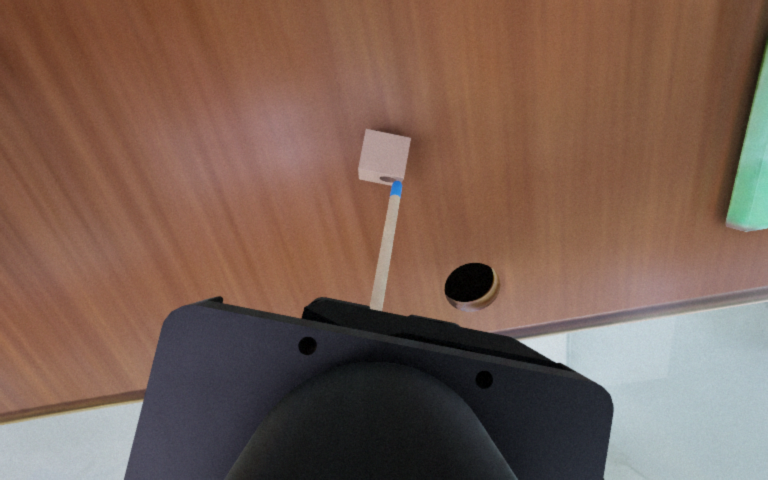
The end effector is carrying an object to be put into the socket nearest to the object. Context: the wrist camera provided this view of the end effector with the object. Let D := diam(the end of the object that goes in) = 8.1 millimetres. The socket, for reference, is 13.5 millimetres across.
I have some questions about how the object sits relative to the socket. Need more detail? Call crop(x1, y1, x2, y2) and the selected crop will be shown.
crop(350, 140, 450, 240)
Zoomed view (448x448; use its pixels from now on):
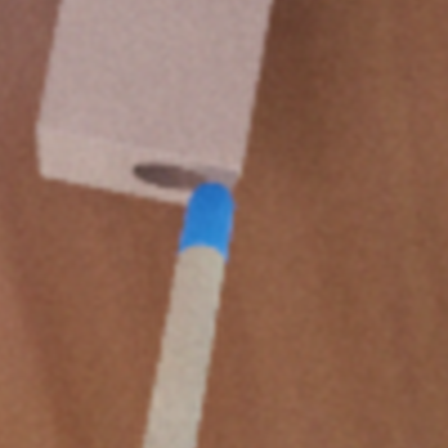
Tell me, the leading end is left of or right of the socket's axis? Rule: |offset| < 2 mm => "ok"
Right
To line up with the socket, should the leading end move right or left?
Left
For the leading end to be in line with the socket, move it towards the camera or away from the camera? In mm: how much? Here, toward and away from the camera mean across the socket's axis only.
Hard to tell from this view: probably between 6 mm towards and 5 mm away. I'd look again from closer, or from another side.
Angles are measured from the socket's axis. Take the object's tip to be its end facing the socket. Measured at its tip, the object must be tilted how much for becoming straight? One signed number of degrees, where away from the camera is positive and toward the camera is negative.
-24°
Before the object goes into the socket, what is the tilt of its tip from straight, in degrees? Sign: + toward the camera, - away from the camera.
-24°
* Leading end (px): (213, 193)
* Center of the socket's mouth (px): (170, 177)
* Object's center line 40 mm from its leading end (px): (179, 387)
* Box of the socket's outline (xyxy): [131, 163, 208, 190]
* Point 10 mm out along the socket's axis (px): (160, 233)
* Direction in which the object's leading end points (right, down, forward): [0.15, -0.85, 0.50]
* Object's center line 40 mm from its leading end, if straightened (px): (172, 422)
